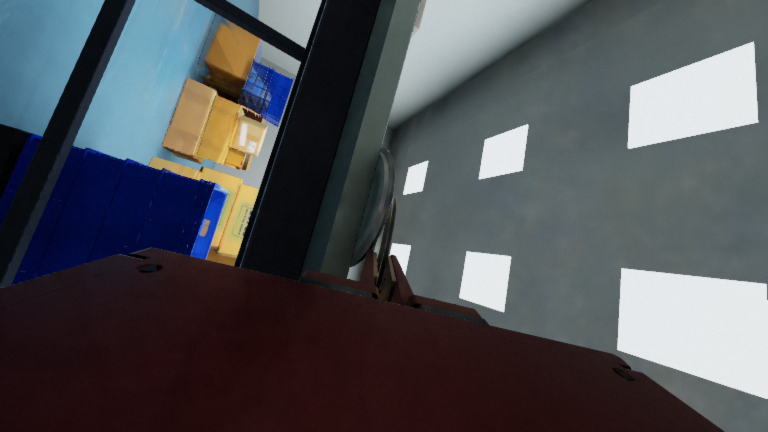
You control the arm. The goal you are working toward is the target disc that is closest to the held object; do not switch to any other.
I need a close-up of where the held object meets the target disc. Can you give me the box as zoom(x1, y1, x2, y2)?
zoom(190, 62, 560, 432)
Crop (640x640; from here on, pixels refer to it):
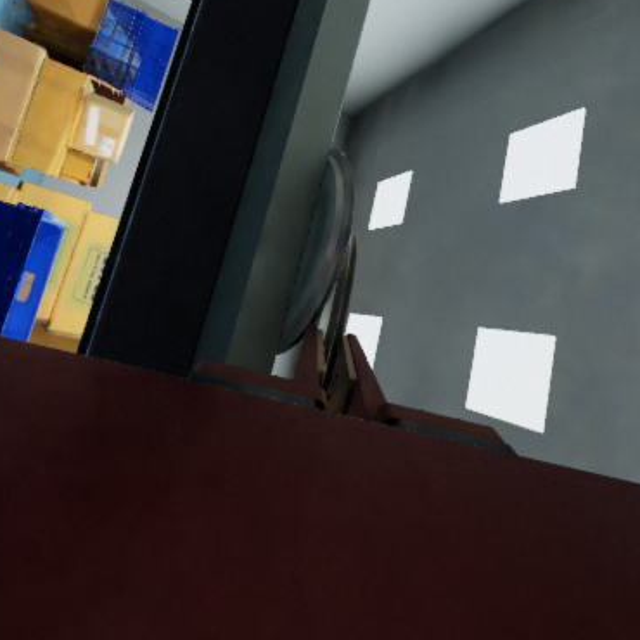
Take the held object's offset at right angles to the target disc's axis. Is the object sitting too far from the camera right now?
No
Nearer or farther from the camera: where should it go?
farther
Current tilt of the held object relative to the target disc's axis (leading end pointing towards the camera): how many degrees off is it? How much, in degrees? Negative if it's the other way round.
-23.2
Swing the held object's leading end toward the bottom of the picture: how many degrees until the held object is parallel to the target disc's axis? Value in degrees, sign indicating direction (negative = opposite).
-1.8
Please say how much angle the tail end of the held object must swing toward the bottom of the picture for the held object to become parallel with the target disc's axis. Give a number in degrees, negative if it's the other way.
1.8
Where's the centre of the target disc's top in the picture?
(295,249)
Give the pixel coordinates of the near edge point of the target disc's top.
(347,254)
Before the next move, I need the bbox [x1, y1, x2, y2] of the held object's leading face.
[293, 238, 342, 427]
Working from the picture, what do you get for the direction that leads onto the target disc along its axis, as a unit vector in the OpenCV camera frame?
[-0.84, -0.28, -0.47]
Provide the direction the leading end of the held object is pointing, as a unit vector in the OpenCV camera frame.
[-0.96, -0.25, -0.09]
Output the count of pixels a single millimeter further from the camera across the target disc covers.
0.9
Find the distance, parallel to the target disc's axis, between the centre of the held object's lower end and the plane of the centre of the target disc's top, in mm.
19.7 mm
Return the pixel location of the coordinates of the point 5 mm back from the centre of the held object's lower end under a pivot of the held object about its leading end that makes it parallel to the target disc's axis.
(326,331)
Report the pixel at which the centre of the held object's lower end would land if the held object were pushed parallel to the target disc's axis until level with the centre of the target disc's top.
(277,319)
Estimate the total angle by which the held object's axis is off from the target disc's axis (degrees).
23.3°
